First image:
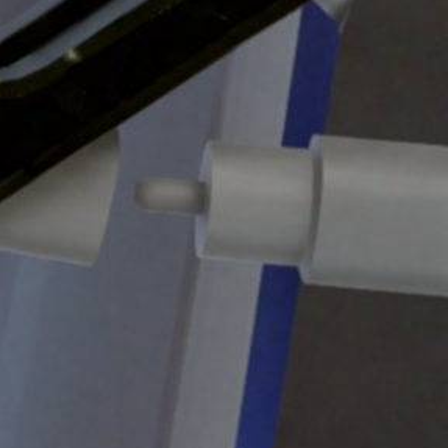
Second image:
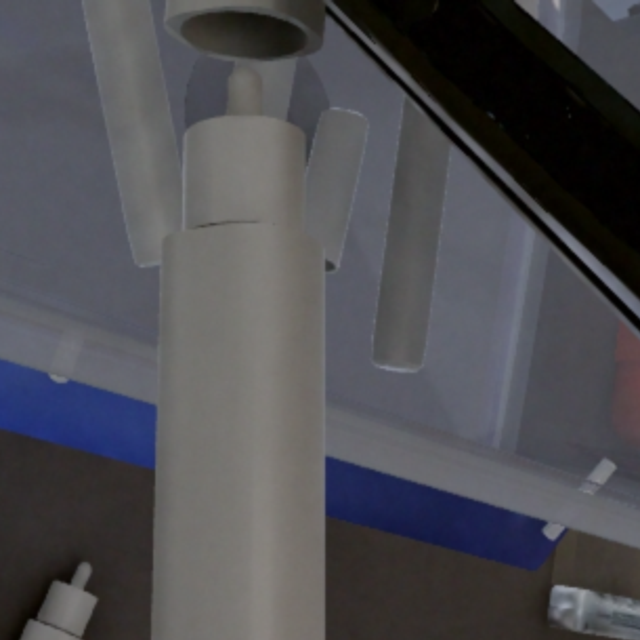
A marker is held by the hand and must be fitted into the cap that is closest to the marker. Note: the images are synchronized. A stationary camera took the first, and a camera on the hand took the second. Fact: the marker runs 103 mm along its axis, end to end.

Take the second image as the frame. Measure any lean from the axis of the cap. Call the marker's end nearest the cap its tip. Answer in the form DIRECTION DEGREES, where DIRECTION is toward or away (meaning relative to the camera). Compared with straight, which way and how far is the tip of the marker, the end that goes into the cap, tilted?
away 6
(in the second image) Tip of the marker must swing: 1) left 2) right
2
